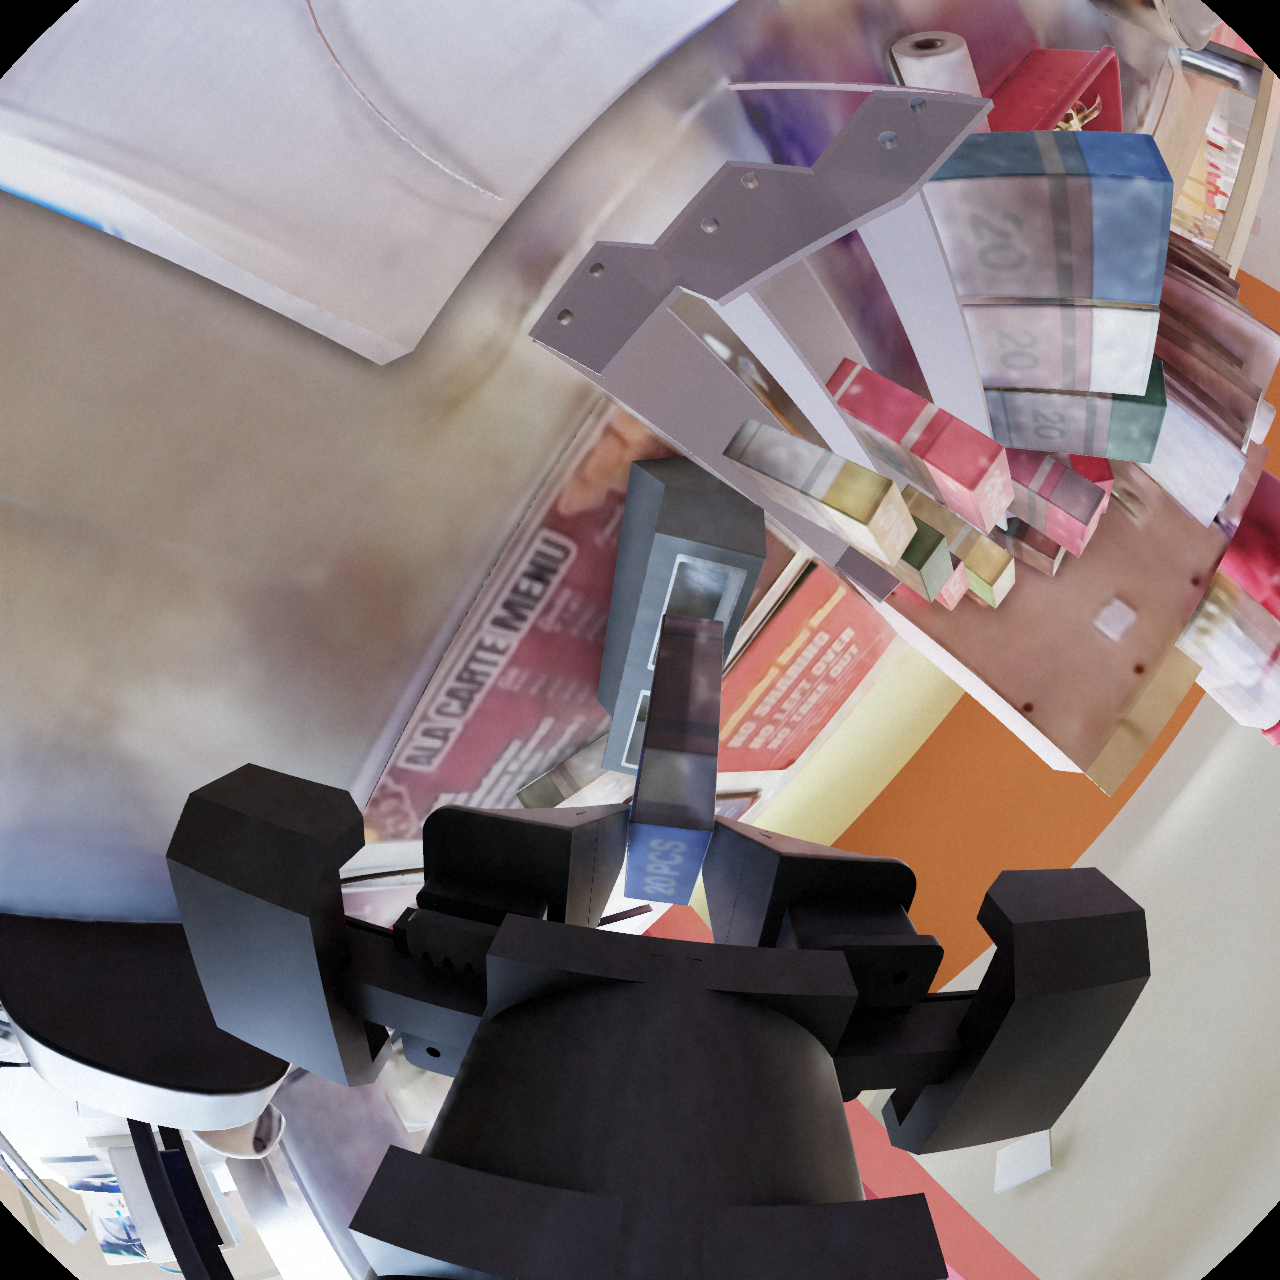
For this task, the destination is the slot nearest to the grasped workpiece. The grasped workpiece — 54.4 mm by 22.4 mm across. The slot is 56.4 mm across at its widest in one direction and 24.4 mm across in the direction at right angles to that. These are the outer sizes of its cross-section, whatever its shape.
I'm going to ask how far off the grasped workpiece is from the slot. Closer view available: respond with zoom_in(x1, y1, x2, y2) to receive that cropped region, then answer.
zoom_in(410, 360, 920, 870)
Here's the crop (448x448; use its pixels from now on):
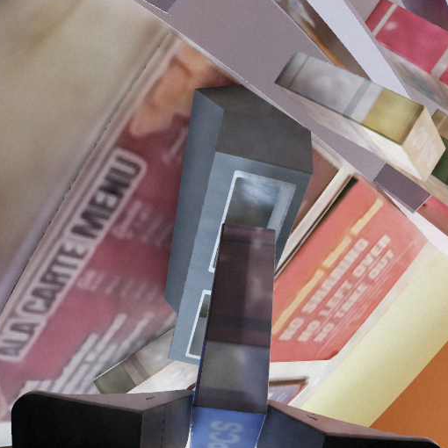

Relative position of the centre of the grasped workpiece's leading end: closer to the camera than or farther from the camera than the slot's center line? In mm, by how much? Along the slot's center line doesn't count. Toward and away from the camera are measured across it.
farther, 8.7 mm

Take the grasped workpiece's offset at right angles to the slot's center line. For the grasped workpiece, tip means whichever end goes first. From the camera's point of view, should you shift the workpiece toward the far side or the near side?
The near side

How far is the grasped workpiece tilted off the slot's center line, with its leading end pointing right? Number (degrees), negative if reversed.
-1

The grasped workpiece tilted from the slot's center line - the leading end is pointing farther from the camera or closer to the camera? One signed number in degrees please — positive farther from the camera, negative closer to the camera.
0

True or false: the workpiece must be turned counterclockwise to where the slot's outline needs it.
False

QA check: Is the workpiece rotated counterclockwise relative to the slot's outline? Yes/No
Yes

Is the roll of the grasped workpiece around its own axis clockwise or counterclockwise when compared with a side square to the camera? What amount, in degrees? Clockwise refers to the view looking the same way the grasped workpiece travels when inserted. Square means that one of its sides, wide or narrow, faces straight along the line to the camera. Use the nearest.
clockwise, 2°

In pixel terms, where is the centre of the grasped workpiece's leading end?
[242, 272]

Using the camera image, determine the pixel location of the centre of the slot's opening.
[249, 231]

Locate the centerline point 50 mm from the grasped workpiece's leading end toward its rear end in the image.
[232, 365]

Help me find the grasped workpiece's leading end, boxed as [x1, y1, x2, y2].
[213, 222, 276, 314]

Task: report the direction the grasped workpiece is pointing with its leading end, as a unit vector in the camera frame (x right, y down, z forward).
[0.13, -0.67, 0.73]

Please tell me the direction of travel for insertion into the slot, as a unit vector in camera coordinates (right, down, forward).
[0.14, -0.66, 0.73]

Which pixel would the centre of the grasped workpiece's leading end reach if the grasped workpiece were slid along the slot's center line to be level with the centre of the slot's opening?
[245, 245]

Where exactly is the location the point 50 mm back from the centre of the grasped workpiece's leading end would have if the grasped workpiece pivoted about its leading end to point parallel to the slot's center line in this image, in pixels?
[230, 364]

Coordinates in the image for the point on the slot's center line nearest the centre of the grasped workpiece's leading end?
[246, 258]
